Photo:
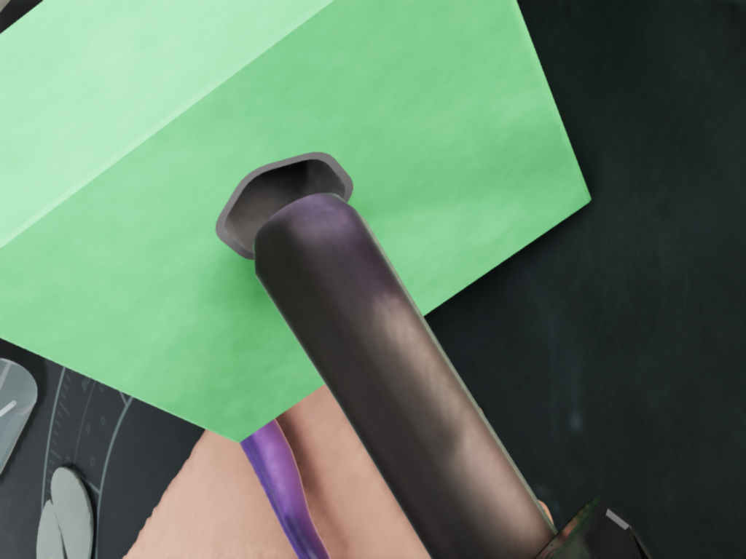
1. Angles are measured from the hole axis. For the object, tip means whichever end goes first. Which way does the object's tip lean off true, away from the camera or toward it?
Toward
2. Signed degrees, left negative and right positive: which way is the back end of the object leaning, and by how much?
+2°
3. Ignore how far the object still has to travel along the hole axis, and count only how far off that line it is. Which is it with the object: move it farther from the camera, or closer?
Move it farther from the camera, 2.4 mm.
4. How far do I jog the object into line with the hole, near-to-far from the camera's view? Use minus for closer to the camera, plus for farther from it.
+2.4 mm
